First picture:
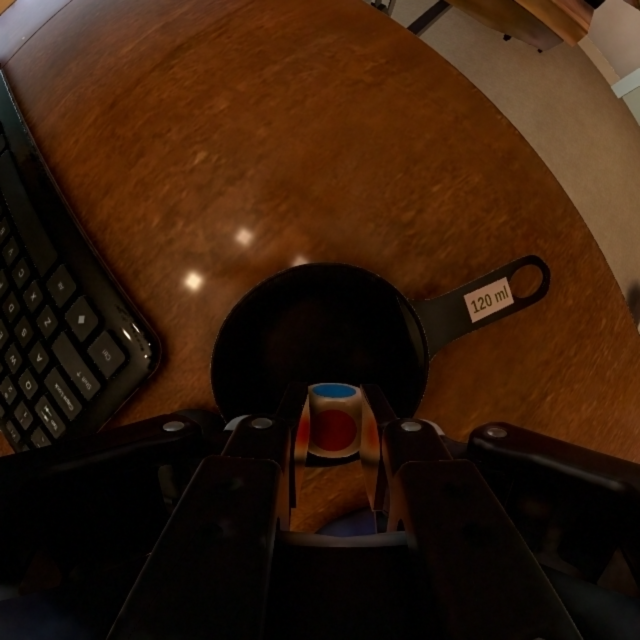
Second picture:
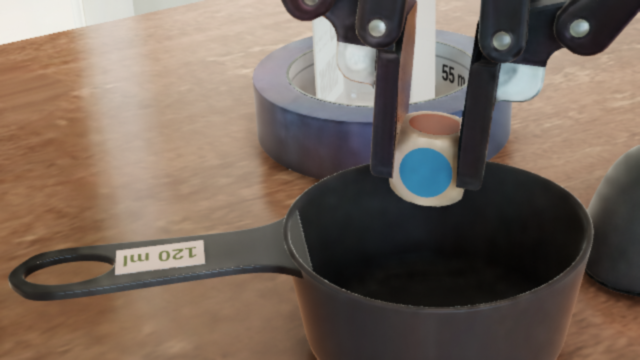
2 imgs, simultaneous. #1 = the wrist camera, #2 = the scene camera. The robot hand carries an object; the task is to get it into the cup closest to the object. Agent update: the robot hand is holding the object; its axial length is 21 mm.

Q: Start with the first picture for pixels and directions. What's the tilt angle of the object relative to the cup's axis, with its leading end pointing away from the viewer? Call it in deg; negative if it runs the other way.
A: -1.0

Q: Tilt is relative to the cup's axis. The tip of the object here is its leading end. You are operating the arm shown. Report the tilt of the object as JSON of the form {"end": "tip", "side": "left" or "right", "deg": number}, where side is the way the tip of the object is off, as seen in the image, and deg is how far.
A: {"end": "tip", "side": "right", "deg": 5.9}

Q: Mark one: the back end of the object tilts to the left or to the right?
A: left

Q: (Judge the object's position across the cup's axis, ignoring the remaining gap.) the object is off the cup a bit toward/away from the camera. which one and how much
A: away, 14 mm

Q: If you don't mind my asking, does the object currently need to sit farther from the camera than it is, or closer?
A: closer

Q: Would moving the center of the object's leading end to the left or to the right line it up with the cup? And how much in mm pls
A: 0 mm

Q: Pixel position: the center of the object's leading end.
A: (332, 408)

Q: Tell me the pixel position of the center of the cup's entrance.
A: (321, 372)

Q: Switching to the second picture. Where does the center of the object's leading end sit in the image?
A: (427, 190)

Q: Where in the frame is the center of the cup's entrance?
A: (436, 223)

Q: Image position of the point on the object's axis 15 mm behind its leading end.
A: (433, 144)

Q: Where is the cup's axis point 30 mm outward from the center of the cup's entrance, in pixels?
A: (437, 127)

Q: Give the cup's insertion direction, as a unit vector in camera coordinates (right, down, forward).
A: [0.04, 0.88, 0.47]

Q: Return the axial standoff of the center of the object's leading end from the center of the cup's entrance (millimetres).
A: 3 mm

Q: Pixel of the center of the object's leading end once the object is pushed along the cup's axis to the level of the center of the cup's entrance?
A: (427, 199)

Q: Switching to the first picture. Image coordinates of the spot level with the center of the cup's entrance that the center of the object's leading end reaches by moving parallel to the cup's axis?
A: (332, 405)
